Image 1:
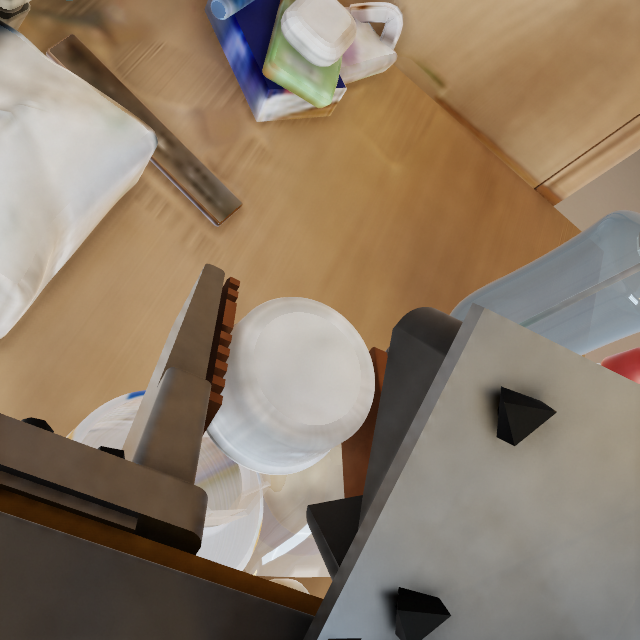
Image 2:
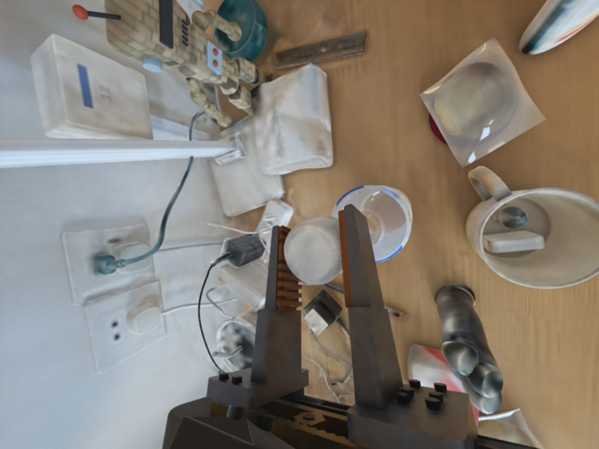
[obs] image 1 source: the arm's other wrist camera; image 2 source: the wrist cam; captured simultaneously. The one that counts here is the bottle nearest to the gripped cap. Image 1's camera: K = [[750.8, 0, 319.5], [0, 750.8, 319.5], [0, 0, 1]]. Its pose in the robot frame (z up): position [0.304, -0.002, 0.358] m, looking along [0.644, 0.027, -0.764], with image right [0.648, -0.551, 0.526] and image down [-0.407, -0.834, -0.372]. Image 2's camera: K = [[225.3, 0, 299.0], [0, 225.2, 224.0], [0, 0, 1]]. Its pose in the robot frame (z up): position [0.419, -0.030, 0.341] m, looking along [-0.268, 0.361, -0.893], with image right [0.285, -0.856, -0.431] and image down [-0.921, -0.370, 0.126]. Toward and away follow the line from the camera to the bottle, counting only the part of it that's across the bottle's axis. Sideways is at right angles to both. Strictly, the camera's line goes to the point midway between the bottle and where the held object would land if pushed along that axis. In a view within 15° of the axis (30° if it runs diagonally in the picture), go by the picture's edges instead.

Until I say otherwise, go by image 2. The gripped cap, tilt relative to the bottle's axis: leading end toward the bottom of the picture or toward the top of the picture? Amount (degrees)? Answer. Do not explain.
Up, 3.7°
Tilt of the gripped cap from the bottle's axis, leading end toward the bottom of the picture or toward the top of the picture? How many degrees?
Up, 3.7°
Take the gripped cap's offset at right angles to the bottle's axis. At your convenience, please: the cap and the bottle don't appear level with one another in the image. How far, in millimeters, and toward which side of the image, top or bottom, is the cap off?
Toward the bottom, 0.7 mm
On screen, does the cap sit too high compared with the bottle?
No
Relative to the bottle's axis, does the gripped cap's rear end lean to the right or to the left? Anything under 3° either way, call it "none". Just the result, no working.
Left
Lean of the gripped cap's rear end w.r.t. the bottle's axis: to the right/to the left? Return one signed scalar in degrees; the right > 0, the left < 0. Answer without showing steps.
-4.0
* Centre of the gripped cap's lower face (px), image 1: (270, 396)
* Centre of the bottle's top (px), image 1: (225, 465)
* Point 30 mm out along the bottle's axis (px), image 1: (289, 431)
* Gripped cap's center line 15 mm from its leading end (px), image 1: (304, 370)
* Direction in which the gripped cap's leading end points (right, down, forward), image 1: [-0.45, 0.38, 0.81]
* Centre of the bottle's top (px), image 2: (358, 233)
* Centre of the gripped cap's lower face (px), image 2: (325, 245)
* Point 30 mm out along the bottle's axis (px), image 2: (346, 242)
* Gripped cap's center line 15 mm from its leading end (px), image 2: (311, 254)
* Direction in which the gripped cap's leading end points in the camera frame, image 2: [0.49, -0.18, 0.85]
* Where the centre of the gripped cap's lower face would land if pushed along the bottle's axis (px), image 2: (344, 233)
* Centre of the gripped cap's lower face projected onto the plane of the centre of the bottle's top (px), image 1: (194, 443)
